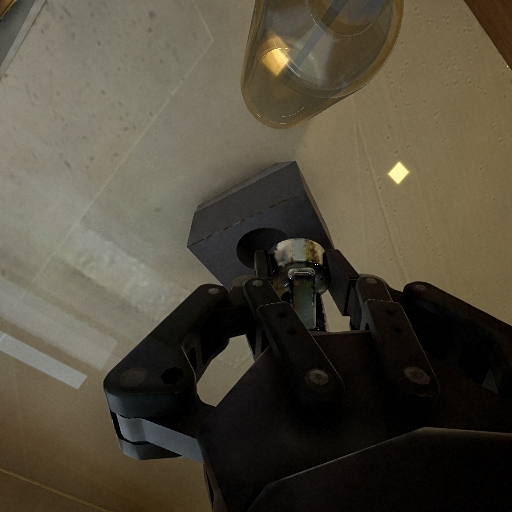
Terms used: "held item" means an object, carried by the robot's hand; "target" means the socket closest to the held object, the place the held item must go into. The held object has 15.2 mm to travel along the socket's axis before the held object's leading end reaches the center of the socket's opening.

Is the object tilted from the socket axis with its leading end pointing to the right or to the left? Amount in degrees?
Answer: right, 3 deg
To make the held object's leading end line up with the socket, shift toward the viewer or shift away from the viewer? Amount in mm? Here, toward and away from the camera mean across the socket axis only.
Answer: away, 3.1 mm
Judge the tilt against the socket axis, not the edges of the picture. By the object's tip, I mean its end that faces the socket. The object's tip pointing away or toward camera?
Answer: toward
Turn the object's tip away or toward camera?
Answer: away
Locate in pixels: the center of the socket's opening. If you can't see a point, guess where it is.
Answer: (264, 250)
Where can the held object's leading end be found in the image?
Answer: (295, 259)
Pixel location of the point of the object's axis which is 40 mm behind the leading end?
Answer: (302, 317)
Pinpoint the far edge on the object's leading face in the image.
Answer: (297, 278)
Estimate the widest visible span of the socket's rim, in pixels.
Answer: 57 px
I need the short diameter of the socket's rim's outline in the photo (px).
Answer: 43 px
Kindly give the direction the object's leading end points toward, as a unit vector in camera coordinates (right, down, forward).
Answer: [0.01, -0.72, 0.69]
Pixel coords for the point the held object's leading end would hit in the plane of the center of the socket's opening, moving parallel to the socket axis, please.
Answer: (292, 243)
